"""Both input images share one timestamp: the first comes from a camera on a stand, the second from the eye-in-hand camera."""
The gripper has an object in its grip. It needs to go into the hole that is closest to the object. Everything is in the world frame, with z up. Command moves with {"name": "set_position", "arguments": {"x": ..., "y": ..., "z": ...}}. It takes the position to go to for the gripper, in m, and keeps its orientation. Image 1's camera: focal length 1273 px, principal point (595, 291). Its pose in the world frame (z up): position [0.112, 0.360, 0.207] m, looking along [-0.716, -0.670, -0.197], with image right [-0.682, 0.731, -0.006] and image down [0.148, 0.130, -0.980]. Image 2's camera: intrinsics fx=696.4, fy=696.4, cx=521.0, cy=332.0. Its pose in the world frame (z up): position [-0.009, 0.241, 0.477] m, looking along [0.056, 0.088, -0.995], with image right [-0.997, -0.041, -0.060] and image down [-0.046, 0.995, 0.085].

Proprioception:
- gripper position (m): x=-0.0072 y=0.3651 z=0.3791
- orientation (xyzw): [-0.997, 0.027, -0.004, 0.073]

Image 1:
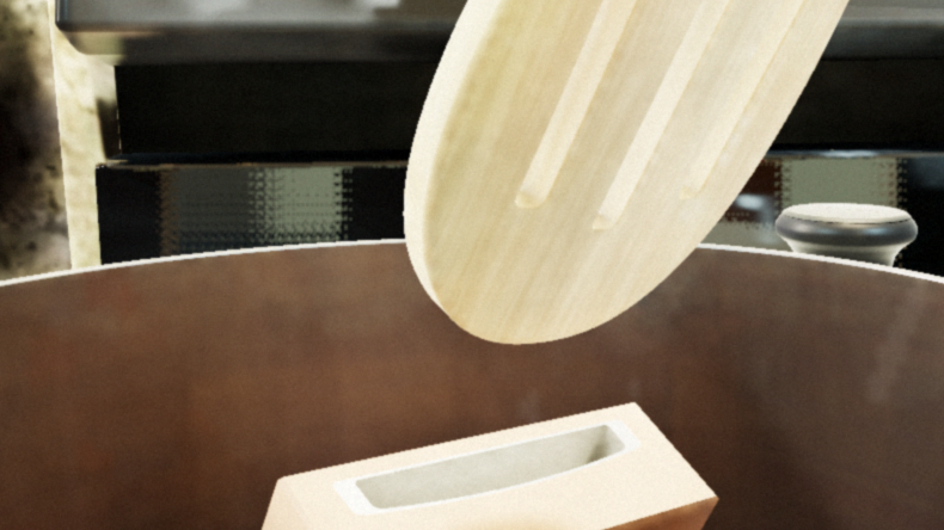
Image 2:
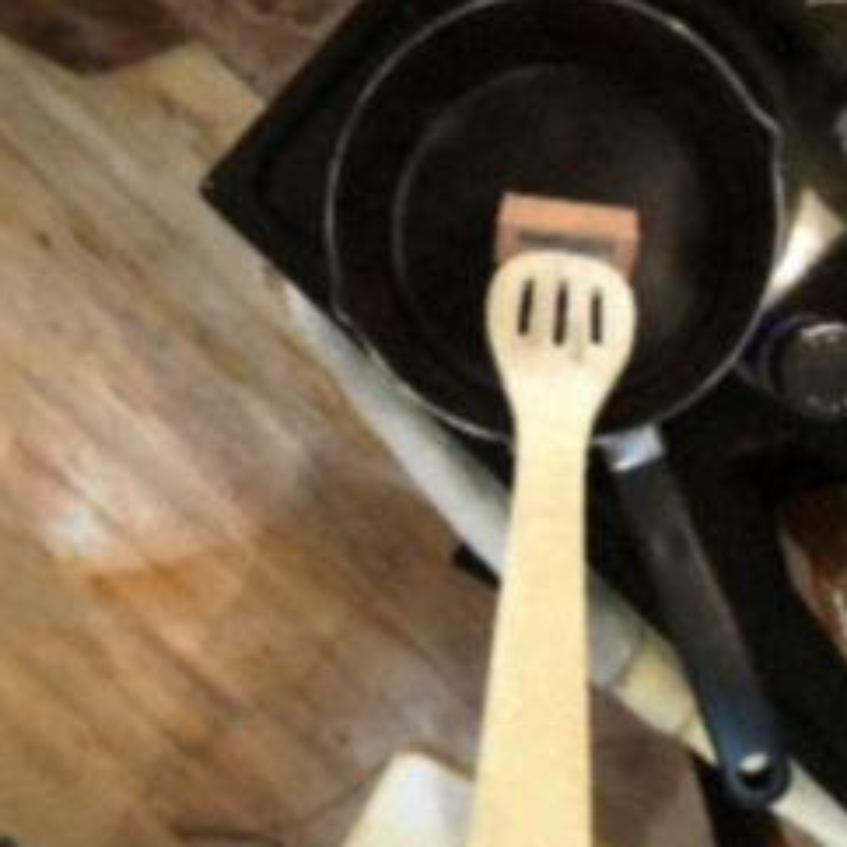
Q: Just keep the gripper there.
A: {"name": "set_position", "arguments": {"x": -0.0072, "y": 0.3651, "z": 0.3791}}
